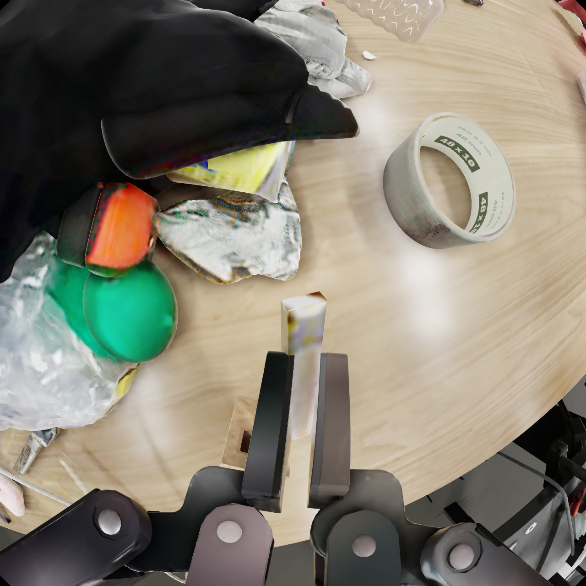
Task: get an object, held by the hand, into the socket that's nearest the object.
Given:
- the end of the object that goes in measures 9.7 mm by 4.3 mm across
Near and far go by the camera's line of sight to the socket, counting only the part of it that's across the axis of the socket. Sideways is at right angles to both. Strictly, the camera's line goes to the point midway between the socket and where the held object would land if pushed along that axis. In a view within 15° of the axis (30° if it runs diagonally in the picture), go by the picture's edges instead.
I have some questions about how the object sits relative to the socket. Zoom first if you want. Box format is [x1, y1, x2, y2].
[210, 320, 400, 510]
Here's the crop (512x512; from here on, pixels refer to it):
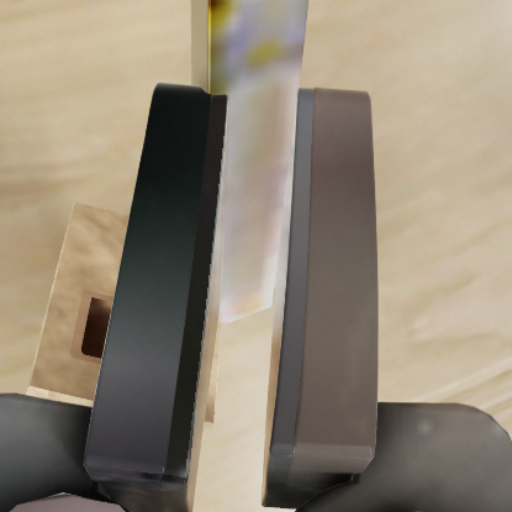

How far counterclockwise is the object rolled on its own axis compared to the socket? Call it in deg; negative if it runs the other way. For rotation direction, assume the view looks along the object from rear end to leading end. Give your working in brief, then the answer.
Across its leading end, its midline runs from (200, 318) to (266, 298)
Matched to the socket, that would run from (198, 306) to (268, 310)
So it's rolled about 24° counterclockwise
Answer: +24

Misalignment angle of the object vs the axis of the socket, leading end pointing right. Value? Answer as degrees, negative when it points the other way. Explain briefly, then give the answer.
Leading end at (233, 308)
50 mm back along its center line: (244, 16)
If it were straight, that would be at (385, 31)
The difference has a component of 135.1 px left
At about 11.26 px/mm, that's 135.1 / 11.26 = 12.0 mm
Its rear end leans asin(12.0 / 50) = 14° that way, so its leading end points right
Answer: +14

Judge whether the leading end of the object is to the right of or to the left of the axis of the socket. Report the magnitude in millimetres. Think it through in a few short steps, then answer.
Leading end at (233, 308), socket at (137, 336)
Gap along the axis ≈ 13.3 mm
Pushed straight in, it lands at (208, 350)
Its miss has a component of 69.8 px right
Scale that way ≈ 6.88 px/mm
Offset = 69.8 / 6.88 = 10.1 mm
Answer: 10.1 mm right

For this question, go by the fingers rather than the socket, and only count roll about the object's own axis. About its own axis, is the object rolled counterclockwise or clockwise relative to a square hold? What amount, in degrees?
25° counterclockwise
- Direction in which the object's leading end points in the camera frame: [-0.01, 0.86, 0.52]
